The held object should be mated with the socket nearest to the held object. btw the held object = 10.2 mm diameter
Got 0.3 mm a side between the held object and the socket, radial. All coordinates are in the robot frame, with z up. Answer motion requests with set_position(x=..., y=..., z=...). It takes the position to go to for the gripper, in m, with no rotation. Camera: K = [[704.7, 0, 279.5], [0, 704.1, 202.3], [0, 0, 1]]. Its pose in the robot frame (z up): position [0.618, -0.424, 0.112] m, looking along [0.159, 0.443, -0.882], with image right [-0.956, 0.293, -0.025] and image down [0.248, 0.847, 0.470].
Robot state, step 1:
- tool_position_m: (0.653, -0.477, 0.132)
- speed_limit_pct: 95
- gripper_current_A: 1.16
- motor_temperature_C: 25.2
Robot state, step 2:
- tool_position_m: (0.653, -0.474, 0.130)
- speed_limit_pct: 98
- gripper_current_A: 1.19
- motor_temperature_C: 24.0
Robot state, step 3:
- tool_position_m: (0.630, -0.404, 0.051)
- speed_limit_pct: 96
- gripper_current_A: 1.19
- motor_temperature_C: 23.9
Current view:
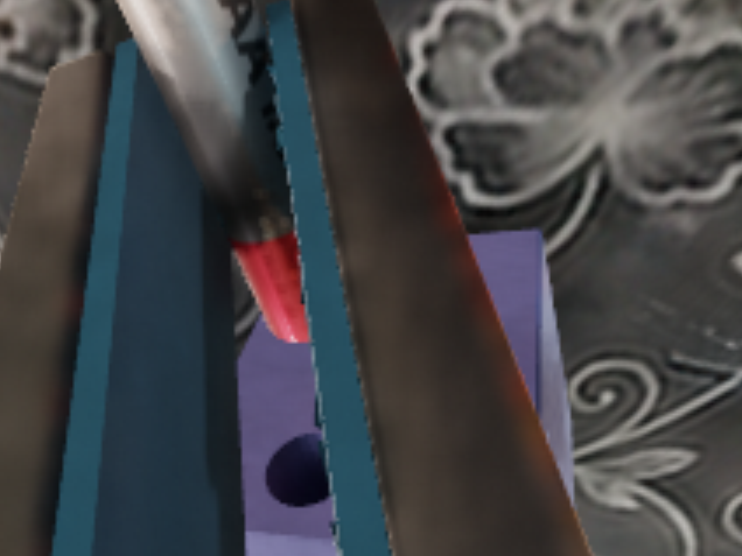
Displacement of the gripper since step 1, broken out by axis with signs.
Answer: (-0.023, 0.073, -0.081)
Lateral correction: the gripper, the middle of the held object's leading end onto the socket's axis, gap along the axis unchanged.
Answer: set_position(x=0.637, y=-0.404, z=0.050)
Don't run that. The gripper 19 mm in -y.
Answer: set_position(x=0.630, y=-0.423, z=0.051)
